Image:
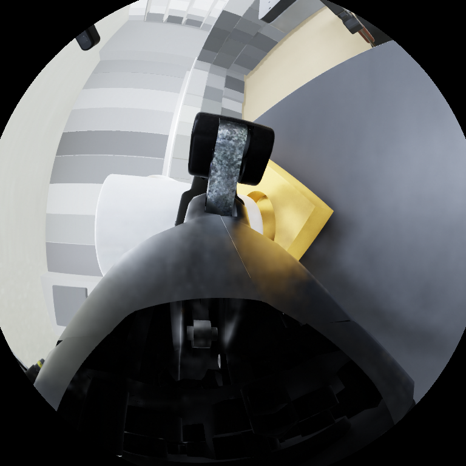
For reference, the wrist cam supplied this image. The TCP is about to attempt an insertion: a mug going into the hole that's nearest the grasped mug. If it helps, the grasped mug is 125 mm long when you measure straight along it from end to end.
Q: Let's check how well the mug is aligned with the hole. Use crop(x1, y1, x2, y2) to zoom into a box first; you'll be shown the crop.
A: crop(90, 90, 340, 340)
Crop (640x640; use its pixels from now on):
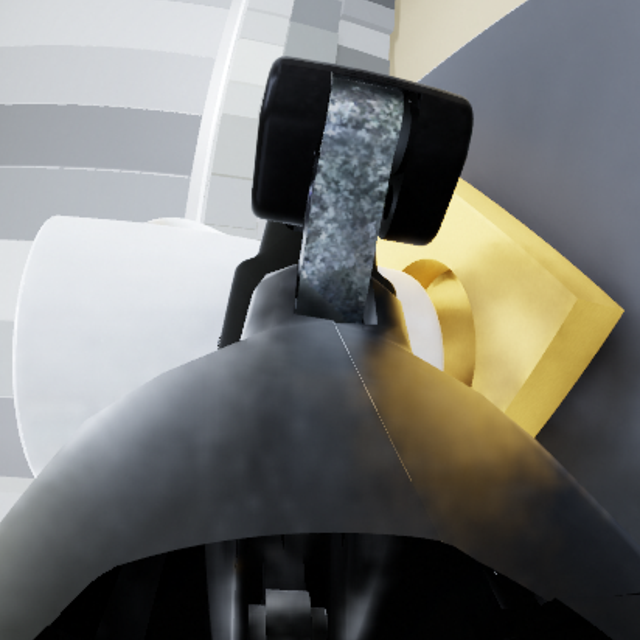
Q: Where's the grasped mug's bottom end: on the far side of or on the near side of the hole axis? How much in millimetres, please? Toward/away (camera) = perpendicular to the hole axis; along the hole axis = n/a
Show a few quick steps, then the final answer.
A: Leading end at [391, 360], hole at [415, 352]
Gap along the axis ≈ 8.7 mm
Pushed straight in, it lands at [409, 361]
Its miss has a component of 4.6 px to the far side
Scale that way ≈ 1.3 px/mm
Offset = 4.6 / 1.3 = 3.5 mm
=> 3.5 mm to the far side
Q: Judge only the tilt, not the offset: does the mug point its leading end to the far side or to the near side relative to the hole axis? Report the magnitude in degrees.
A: 3° to the far side
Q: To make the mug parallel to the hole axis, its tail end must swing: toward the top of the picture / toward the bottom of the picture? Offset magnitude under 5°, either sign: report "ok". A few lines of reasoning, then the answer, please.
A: Leading end at [391, 360]
50 mm back along its center line: [267, 356]
If it were straight, that would be at [265, 353]
The difference has a component of 3.5 px toward the bottom of the picture
At about 2.87 px/mm, that's 3.5 / 2.87 = 1.2 mm
Its tail end leans asin(1.2 / 50) = 1° that way, so its leading end points toward the top of the picture
=> ok
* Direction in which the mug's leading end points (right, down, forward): [0.88, 0.02, 0.47]
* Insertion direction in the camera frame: [0.90, 0.04, 0.43]
